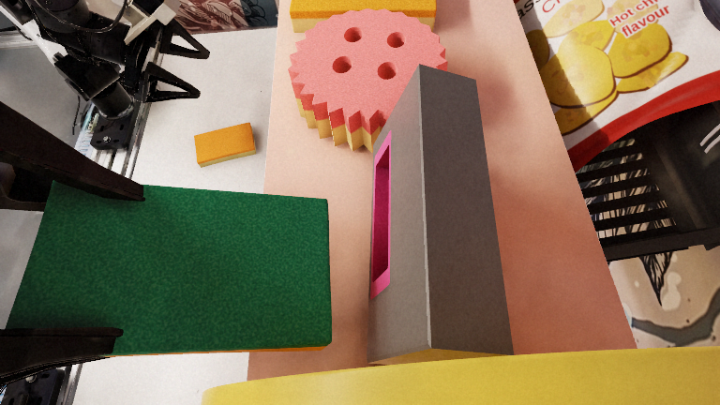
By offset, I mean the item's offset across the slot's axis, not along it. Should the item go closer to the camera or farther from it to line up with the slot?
Farther

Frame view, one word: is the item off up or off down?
down

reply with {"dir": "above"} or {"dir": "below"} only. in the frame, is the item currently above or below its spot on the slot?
{"dir": "below"}

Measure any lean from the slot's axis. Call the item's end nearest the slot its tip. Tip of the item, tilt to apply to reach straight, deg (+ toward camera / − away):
3.6°

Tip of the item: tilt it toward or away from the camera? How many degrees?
Toward, 3.6°

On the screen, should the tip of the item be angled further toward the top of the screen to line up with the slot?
No

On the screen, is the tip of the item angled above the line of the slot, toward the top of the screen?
Yes

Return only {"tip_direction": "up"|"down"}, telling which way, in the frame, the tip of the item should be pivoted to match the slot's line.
{"tip_direction": "down"}
